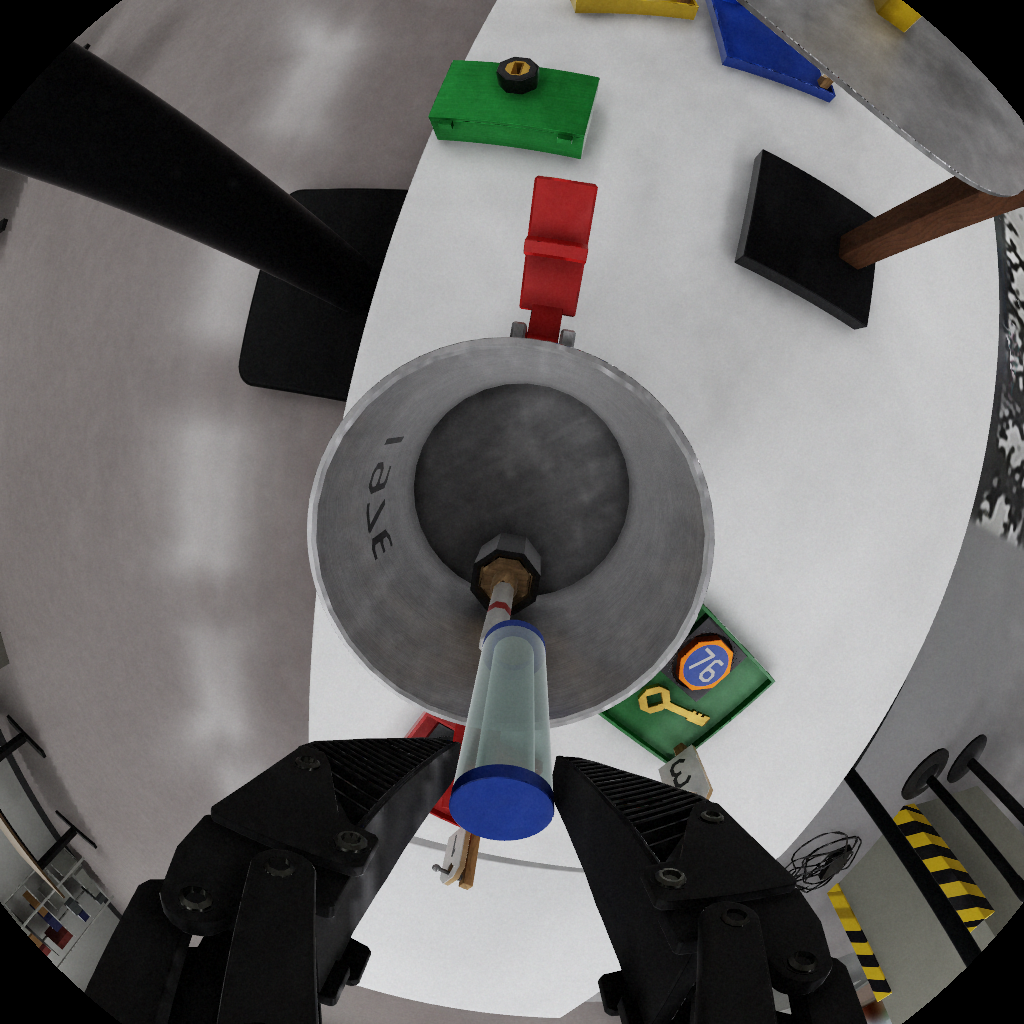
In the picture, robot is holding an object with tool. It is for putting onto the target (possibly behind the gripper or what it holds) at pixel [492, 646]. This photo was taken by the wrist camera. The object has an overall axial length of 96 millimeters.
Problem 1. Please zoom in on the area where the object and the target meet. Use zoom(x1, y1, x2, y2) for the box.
zoom(470, 600, 580, 710)
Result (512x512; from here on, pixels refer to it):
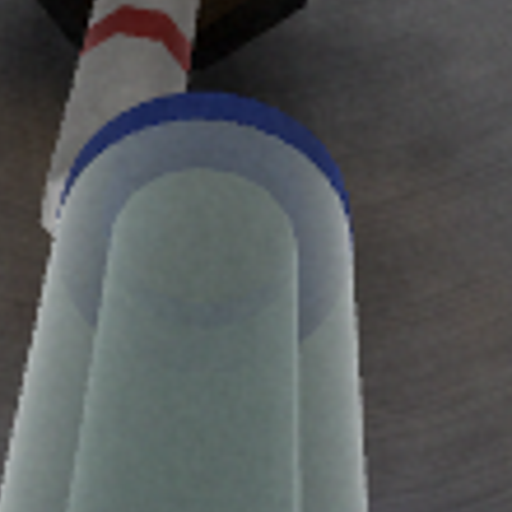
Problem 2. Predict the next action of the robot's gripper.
Shift the object 9.8 mm left and 2.0 mm to the far side. Then push it straight on.
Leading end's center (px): (205,220)
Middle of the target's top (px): (103,215)
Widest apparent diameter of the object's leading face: 291 px
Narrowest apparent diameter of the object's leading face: 250 px
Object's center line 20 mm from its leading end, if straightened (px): (192,328)
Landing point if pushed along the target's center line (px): (205,213)
